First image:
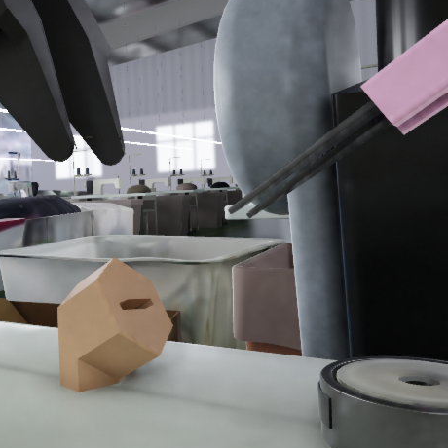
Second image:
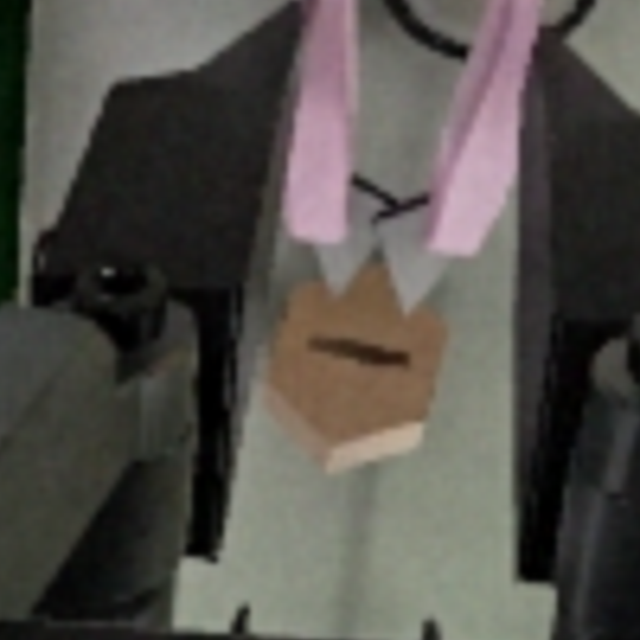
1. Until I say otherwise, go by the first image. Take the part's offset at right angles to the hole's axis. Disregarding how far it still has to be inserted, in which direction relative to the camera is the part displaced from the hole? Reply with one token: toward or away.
away

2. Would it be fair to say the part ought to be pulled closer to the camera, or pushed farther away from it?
pulled

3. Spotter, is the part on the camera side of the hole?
No

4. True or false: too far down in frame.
False

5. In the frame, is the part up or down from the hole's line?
It's up from the line in the frame.

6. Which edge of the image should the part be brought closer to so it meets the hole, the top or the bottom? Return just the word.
bottom
